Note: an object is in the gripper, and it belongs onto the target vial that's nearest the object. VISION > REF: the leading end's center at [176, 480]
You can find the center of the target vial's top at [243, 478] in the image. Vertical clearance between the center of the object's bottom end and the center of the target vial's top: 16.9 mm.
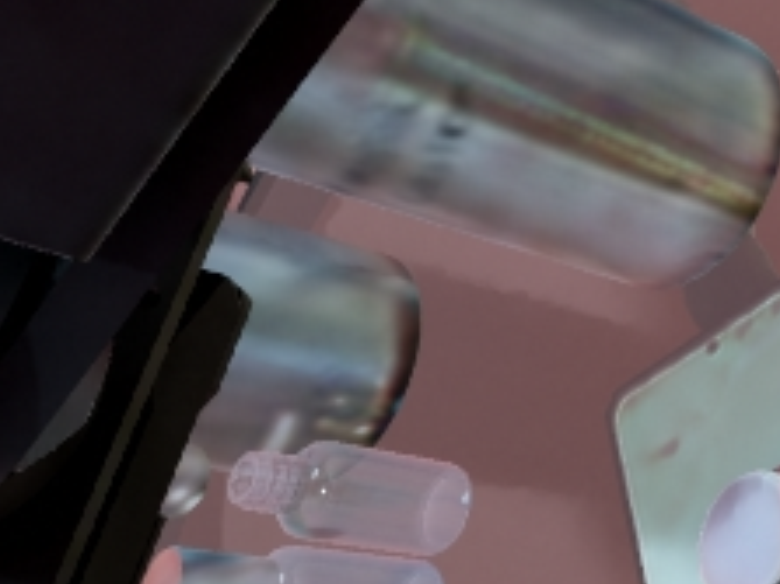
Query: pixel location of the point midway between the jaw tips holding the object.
[117, 474]
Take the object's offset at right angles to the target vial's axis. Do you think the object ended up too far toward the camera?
Yes
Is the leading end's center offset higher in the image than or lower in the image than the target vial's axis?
lower
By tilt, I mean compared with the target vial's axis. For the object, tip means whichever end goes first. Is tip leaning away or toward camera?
away
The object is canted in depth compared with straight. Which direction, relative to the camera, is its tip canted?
Away from the camera
